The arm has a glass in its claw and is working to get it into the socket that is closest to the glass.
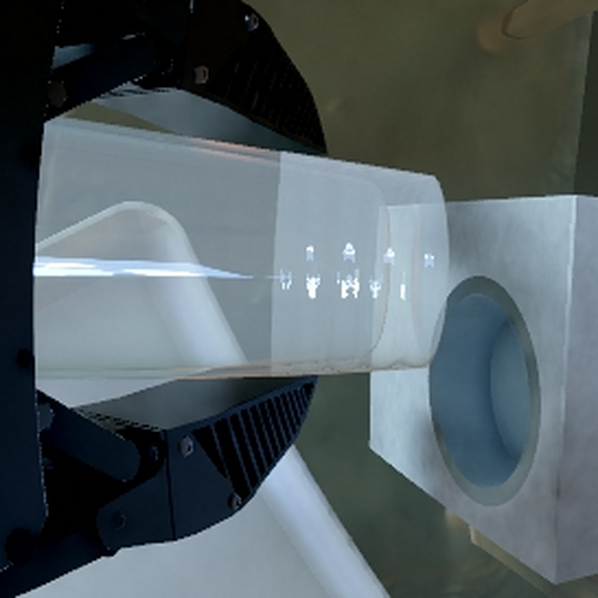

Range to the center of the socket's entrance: 19.7 cm
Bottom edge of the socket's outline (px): (479, 487)
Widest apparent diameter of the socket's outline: 195 px
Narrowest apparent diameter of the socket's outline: 94 px
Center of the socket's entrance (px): (476, 391)
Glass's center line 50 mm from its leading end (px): (231, 261)
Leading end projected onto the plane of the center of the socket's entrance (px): (488, 274)
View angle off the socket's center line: 61.9 degrees

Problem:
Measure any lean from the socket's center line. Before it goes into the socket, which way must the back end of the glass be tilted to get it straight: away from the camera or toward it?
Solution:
The back end must be tilted 11.7° toward the camera.
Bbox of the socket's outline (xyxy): [435, 294, 529, 488]
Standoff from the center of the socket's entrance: 17.6 mm
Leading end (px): (428, 271)

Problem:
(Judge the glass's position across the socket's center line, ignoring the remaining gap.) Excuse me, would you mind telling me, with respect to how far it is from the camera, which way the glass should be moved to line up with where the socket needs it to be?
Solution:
Farther from the camera
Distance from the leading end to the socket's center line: 32.9 mm
